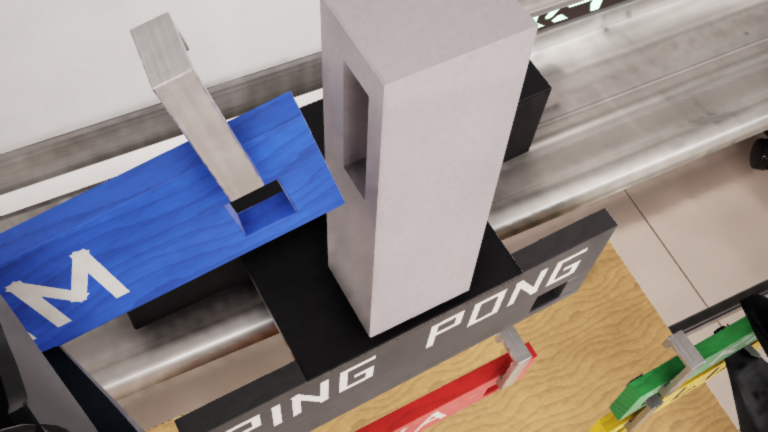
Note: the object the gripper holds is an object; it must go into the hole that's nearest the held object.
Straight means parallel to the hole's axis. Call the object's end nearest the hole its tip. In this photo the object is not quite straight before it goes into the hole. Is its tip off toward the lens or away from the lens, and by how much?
Toward the lens, 14.0°
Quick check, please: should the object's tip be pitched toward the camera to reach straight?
No
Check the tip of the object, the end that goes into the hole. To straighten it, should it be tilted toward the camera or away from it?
Away from it
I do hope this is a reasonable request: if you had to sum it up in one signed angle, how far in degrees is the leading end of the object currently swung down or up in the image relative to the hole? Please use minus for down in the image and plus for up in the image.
+4.2°
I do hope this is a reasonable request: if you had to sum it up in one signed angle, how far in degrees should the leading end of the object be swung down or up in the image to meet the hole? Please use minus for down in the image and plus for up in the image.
-4.2°
